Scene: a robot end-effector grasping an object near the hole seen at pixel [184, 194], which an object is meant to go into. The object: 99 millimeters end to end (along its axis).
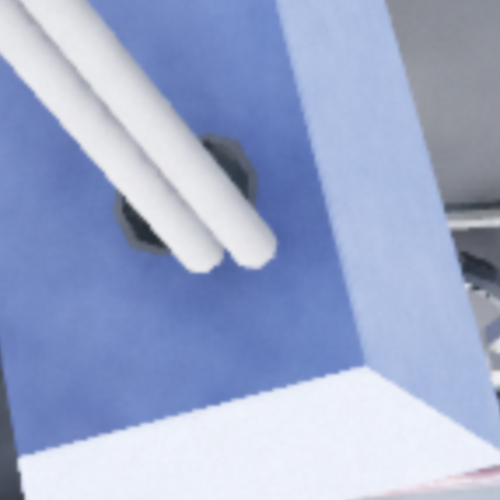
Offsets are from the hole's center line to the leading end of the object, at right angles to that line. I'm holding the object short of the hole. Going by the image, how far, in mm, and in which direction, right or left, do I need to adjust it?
5.8 mm, left
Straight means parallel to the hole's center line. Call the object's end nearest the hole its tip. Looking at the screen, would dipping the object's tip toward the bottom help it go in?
No
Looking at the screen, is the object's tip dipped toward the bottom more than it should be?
Yes
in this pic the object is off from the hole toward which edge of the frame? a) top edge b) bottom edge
b
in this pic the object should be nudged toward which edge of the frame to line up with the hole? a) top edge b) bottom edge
a
